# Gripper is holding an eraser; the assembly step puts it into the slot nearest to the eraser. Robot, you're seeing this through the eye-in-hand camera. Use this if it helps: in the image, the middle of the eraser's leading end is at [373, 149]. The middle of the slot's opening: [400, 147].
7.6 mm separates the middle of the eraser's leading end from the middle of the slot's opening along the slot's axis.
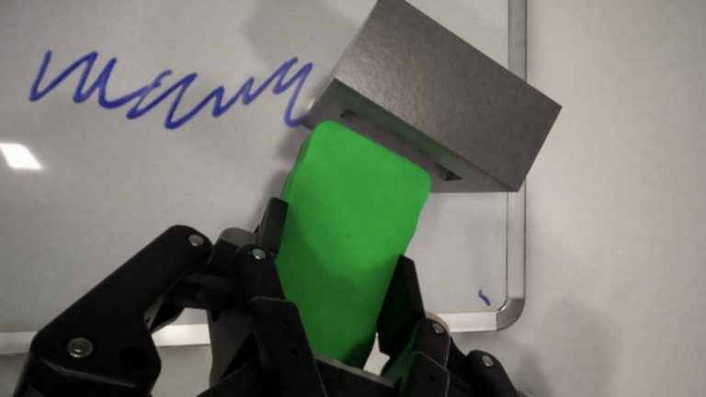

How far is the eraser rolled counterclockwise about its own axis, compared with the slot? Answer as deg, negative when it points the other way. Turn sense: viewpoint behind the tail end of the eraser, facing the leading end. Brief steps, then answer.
Across its leading end, its midline runs from [322, 123] to [420, 174]
Matched to the slot, that would run from [321, 124] to [422, 173]
So it's rolled about 3° clockwise
So: -3
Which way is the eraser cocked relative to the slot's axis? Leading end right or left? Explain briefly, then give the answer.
Leading end at [373, 149]
50 mm back along its center line: [330, 256]
If it were straight, that would be at [316, 251]
The difference has a component of 14.4 px right
At about 2.41 px/mm, that's 14.4 / 2.41 = 6.0 mm
Its tail end leans asin(6.0 / 50) = 7° that way, so its leading end points left
So: left
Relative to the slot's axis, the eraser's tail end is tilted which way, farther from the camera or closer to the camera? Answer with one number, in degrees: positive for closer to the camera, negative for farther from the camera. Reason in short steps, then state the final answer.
If it were straight, the eraser would be seen about 79° from end-on
It's seen about 68° from end-on
Its tail end leans 79 - 68 = 11° closer to the camera, so its leading end points farther from the camera
So: 11
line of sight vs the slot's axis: 77 deg
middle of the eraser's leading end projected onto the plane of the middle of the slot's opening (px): [381, 134]
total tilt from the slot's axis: 13 deg
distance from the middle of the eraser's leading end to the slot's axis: 10.7 mm
